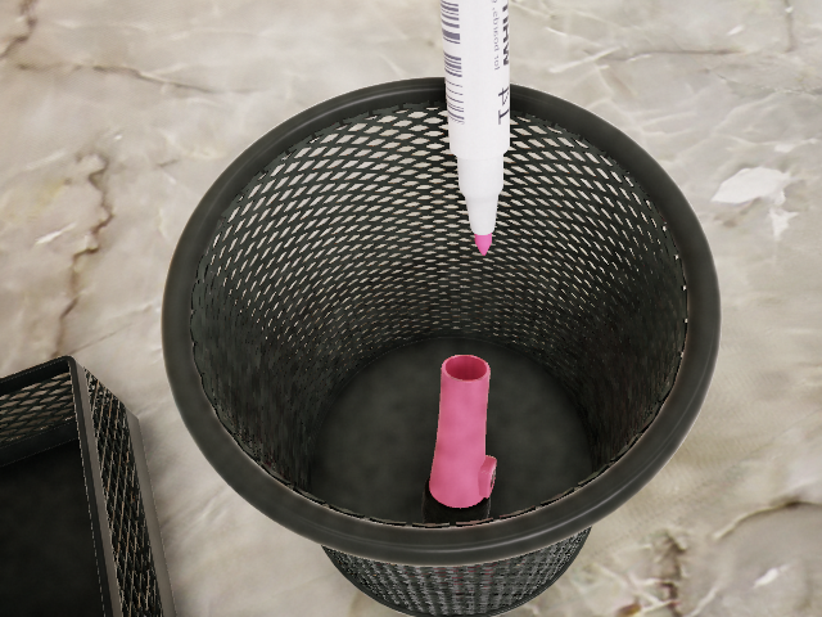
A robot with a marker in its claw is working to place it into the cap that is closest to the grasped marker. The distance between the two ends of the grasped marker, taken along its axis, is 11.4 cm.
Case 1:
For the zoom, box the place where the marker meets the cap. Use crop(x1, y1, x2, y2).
crop(370, 80, 700, 410)
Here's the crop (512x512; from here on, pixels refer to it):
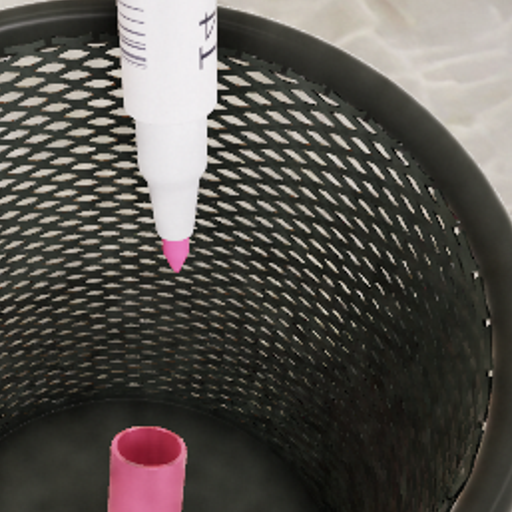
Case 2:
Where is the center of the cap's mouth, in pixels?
(148, 446)
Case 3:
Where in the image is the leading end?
(176, 270)
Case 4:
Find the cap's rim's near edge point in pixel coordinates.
(147, 465)
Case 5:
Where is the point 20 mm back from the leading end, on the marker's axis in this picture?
(171, 134)
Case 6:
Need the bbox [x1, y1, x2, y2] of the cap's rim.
[116, 428, 181, 466]
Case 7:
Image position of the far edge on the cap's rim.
(150, 428)
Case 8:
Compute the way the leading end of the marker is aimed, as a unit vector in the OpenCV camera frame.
[0.10, 0.76, 0.65]
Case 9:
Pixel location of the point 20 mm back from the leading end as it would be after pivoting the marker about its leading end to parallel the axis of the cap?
(188, 122)
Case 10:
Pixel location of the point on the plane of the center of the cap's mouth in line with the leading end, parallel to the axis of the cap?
(163, 442)
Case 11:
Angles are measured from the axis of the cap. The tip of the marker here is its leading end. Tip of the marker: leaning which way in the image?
Right
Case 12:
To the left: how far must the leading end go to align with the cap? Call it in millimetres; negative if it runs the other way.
+2.0
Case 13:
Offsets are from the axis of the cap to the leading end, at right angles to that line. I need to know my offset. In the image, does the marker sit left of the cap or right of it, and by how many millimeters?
Right of it, 2.0 mm
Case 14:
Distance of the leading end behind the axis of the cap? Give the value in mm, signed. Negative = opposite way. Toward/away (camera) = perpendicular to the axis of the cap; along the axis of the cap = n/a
+1.4
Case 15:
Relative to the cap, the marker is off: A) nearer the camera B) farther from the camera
B
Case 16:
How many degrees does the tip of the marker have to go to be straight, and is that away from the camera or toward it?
11°, toward the camera
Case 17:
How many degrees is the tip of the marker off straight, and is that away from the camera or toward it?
11°, away from the camera
